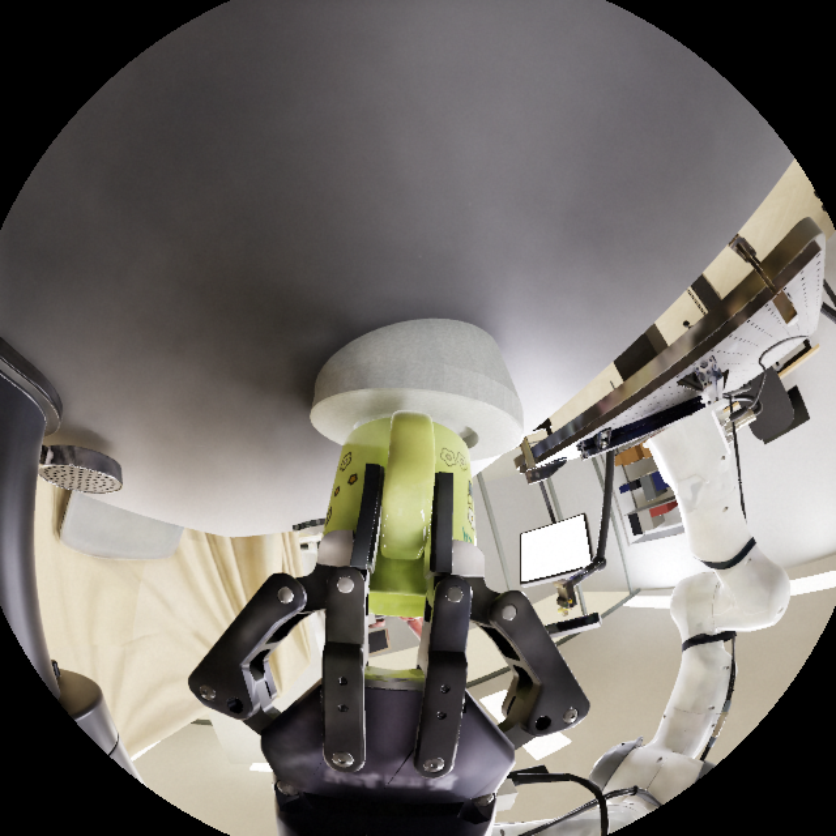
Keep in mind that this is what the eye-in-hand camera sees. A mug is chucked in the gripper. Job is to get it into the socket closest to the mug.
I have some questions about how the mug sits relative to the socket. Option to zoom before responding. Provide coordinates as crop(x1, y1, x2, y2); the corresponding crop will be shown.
crop(220, 330, 570, 680)
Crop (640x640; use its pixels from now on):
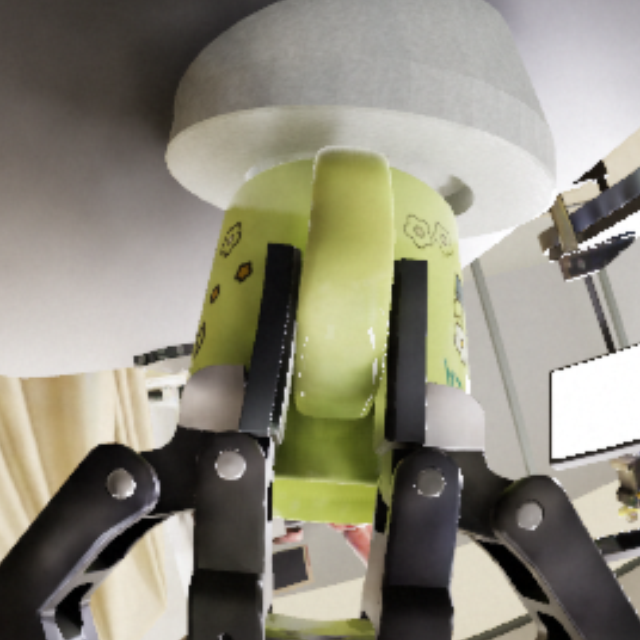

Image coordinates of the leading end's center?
(340, 234)

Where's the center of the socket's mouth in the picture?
(359, 195)

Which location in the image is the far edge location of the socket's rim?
(355, 225)

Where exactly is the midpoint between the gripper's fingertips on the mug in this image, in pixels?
(344, 272)

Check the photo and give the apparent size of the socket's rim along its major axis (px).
229 px

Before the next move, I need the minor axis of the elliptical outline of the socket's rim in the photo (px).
73 px

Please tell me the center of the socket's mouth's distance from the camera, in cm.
22.0 cm

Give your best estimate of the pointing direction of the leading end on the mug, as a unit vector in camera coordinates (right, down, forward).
[0.04, -0.74, 0.68]

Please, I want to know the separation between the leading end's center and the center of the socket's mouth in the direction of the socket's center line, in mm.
17.8 mm

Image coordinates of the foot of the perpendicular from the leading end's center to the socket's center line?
(354, 241)

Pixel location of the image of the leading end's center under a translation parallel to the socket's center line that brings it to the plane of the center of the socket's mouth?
(345, 187)

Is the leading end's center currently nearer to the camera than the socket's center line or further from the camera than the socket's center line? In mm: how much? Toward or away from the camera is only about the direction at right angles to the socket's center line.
Unclear from this view: probably between 14.0 mm nearer and 1.0 mm nearer. I'd look again from closer, or from another side.

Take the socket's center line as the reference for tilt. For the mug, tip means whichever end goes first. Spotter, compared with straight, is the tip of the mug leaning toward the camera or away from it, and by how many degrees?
Away from the camera, 21°

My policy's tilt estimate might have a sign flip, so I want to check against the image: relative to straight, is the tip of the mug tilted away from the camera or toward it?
The tip is tilted away from the camera.

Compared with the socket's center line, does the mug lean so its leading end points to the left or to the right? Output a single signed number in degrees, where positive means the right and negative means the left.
-1

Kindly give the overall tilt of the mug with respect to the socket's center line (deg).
21 deg
